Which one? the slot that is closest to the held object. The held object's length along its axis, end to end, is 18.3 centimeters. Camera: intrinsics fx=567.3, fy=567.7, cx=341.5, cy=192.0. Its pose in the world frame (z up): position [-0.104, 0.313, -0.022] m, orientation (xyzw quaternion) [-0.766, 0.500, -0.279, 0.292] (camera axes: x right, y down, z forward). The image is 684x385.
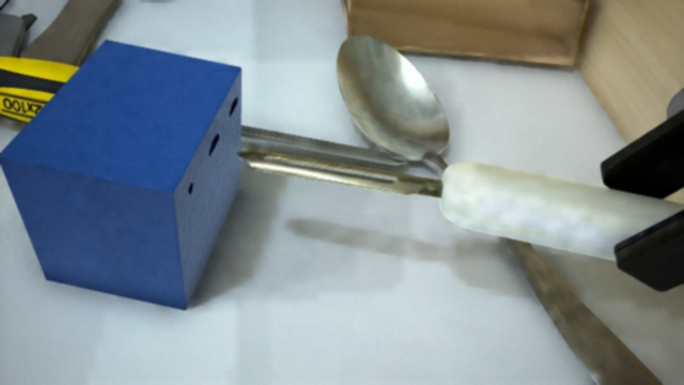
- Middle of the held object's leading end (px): [236, 153]
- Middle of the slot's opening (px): [214, 143]
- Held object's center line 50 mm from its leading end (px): [381, 182]
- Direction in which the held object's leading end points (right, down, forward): [-0.98, -0.20, 0.03]
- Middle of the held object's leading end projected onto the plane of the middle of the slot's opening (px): [214, 148]
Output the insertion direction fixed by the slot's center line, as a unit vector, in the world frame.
[-0.20, 0.98, 0.00]
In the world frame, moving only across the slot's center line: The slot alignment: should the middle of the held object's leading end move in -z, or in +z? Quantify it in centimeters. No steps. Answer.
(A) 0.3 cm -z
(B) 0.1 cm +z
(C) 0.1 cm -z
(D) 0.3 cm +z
D
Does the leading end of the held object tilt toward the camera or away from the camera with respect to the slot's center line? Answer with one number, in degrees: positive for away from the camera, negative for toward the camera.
0
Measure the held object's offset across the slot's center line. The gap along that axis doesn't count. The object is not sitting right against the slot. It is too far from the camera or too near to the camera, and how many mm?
Too far from the camera, by 2 mm.
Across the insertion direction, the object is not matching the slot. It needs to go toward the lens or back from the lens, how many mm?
Toward the lens, 2 mm.
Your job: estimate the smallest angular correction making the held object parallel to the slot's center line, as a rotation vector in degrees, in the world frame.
[0, 0, 0]
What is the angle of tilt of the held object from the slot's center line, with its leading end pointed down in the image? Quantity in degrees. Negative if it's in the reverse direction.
0
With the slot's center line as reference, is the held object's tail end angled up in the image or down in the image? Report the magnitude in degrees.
0°
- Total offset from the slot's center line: 0.3 cm
